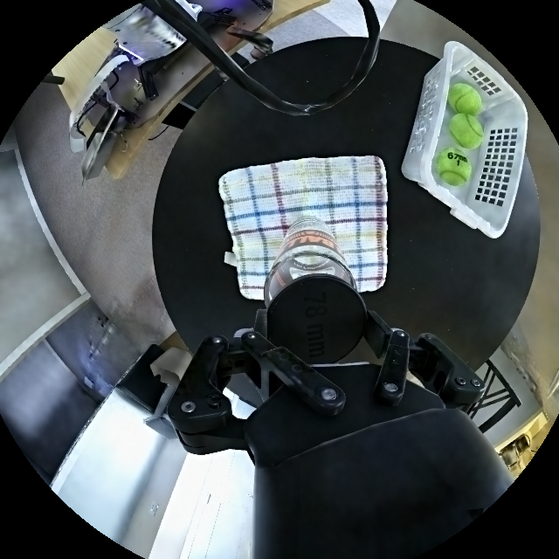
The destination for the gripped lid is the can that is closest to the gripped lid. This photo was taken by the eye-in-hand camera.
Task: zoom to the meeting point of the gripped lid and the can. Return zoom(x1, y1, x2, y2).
zoom(230, 250, 420, 440)
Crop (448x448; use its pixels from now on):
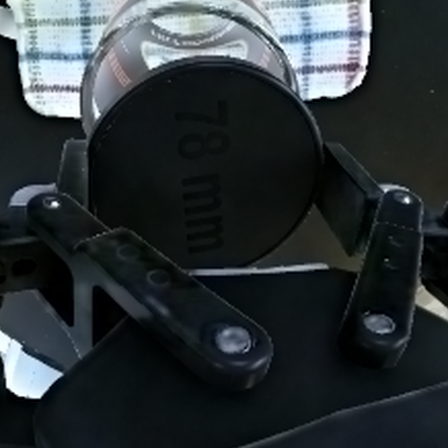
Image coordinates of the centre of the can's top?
(189, 111)
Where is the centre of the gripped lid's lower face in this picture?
(203, 170)
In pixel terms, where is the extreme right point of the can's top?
(301, 107)
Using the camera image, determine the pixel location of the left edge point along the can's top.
(79, 114)
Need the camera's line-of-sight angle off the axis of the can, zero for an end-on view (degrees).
30°
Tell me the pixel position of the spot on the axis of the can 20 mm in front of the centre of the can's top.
(190, 144)
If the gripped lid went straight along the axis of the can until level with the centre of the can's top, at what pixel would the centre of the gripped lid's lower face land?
(202, 152)
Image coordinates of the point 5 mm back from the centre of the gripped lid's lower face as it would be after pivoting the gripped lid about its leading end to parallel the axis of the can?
(203, 180)
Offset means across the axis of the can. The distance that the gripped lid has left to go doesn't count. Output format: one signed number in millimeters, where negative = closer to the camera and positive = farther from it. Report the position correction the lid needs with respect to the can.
-16.7
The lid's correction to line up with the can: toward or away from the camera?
Toward
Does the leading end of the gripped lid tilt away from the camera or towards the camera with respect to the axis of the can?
away
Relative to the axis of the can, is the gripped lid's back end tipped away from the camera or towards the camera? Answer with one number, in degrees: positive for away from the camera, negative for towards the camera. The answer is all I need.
-9
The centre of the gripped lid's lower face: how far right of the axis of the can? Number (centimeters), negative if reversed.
0.40
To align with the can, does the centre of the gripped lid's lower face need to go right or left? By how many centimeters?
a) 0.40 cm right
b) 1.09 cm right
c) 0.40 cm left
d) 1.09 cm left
c
